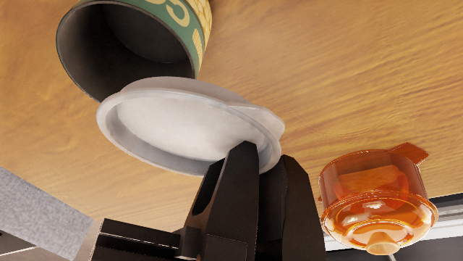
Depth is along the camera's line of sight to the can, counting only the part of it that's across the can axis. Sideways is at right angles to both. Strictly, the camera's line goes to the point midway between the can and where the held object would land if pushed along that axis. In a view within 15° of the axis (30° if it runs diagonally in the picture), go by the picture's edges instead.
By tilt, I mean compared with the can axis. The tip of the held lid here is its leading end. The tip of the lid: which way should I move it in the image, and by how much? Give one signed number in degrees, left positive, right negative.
-3.2°

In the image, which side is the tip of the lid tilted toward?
Left

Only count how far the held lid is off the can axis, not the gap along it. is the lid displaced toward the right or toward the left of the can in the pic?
toward the right

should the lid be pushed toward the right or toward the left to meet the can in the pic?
toward the left

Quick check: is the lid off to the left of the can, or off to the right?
It's off to the right.

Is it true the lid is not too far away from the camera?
Yes

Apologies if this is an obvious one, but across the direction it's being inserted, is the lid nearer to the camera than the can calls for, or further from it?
nearer

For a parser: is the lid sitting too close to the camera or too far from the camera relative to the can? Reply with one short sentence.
It is too close to the camera.

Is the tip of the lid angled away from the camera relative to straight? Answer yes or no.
no

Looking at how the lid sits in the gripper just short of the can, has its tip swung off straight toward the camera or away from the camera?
Its tip has swung 14.2° toward the camera.

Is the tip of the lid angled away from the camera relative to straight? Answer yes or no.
no
